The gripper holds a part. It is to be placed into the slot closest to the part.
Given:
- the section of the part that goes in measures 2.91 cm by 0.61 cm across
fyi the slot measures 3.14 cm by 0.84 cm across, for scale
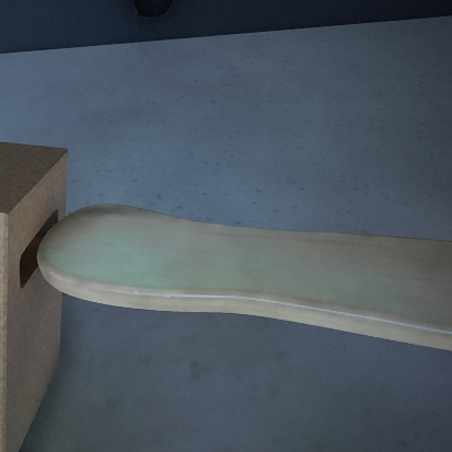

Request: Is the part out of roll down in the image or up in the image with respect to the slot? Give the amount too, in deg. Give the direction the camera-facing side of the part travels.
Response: 15° down

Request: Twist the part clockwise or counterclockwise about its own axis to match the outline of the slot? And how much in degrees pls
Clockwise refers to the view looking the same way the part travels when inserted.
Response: 15° clockwise

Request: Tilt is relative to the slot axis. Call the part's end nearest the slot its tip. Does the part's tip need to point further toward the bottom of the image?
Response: No

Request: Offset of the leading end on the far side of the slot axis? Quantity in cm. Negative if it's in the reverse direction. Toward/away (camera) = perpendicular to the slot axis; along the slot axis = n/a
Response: 0.26

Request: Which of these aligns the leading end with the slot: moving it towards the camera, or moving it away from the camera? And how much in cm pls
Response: 0.26 cm towards

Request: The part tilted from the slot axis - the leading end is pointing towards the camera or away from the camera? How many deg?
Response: 16° away

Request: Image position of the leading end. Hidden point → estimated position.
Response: (48, 240)

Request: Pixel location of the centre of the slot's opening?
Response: (40, 245)

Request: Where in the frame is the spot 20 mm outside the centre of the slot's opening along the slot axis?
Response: (131, 257)

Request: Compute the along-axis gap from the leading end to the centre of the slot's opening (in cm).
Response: 0.10

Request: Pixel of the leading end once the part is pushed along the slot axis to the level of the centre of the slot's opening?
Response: (44, 240)

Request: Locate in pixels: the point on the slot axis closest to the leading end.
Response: (45, 245)

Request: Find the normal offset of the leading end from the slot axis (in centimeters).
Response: 0.29
